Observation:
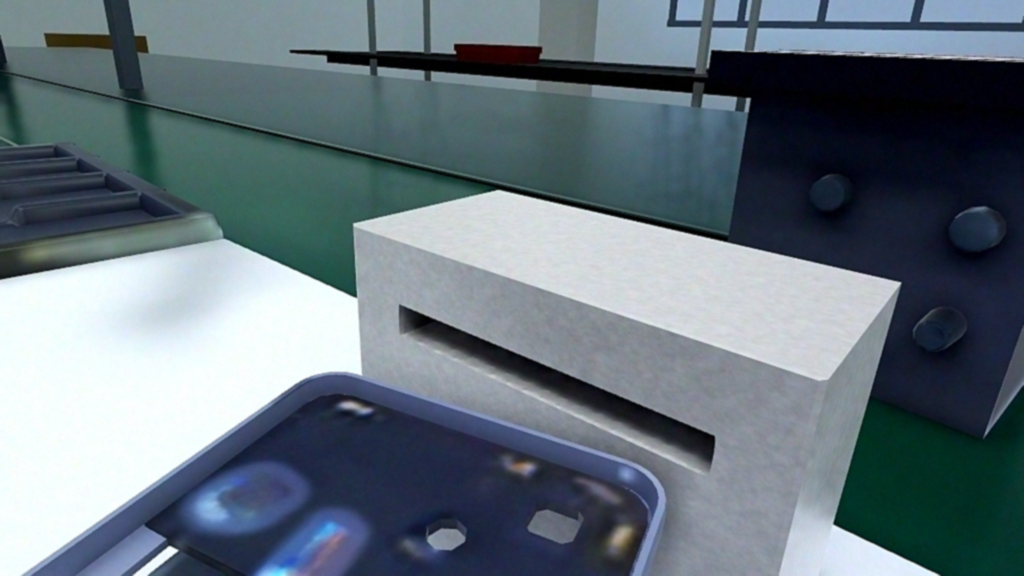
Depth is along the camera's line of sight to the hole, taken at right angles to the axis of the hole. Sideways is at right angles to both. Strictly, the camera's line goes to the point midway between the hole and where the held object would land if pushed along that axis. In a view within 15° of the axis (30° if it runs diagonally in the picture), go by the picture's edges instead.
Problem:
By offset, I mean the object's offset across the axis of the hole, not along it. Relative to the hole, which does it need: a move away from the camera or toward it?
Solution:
toward
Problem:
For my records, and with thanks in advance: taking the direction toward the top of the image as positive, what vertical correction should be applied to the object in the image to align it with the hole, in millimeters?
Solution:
+4 mm
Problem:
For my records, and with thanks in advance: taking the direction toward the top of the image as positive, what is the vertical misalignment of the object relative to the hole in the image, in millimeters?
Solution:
-4 mm
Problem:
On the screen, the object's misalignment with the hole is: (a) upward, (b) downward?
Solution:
(b) downward
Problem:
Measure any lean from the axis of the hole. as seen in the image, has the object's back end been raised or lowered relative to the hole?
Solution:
it's been lowered.
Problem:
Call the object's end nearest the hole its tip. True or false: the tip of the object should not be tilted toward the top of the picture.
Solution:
True
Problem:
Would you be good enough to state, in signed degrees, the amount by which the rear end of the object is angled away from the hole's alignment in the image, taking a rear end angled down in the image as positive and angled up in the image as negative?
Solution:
+12°
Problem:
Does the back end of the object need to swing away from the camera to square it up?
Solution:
Yes
